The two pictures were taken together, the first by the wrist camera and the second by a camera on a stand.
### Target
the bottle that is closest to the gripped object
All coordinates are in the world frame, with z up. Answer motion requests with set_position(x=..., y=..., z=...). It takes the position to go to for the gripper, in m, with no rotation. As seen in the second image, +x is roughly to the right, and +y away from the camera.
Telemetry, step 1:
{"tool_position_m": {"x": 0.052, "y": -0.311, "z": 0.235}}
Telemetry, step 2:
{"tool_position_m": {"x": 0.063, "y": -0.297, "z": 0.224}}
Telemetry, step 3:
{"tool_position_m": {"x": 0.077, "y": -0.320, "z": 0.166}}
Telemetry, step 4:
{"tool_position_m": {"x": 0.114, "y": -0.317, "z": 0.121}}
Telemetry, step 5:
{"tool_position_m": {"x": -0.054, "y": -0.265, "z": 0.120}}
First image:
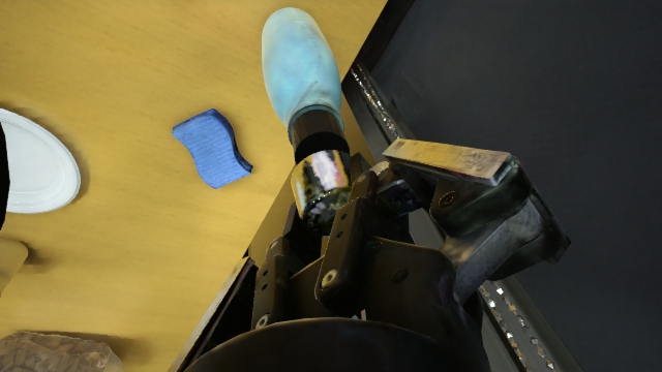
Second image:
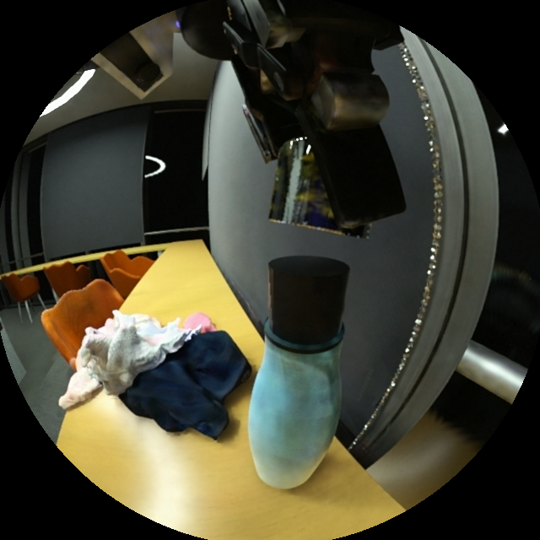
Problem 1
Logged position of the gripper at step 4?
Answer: {"x": 0.114, "y": -0.317, "z": 0.121}
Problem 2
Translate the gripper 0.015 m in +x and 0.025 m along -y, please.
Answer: set_position(x=-0.039, y=-0.290, z=0.120)
